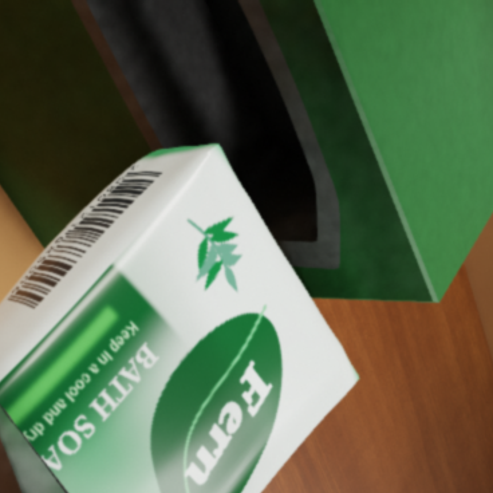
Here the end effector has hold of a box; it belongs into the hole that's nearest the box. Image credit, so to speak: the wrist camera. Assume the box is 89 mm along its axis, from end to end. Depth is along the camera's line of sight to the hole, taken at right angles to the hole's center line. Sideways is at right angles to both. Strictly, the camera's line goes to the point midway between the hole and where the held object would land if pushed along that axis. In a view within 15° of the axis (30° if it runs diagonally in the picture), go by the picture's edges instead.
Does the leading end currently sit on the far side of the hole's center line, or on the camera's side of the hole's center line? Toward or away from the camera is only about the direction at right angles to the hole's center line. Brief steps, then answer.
Leading end at [262, 262], hole at [207, 106]
Gap along the axis ≈ 7.3 mm
Pushed straight in, it lands at [283, 235]
Its miss has a component of 47.3 px away from the camera
Scale that way ≈ 3.96 px/mm
Offset = 47.3 / 3.96 = 11.9 mm
=> far side

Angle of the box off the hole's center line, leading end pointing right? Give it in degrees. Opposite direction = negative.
1

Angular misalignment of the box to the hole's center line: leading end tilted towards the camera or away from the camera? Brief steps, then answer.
If it were straight, the box would be seen about 53° from end-on
It's seen about 67° from end-on
Its back end leans 67 - 53 = 14° away from the camera, so its leading end points towards the camera
=> towards

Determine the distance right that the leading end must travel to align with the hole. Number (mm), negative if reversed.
-24.0
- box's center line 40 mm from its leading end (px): [108, 437]
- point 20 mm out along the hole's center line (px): [136, 178]
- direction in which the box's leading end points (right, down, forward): [0.65, -0.72, 0.23]
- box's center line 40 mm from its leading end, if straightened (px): [127, 434]
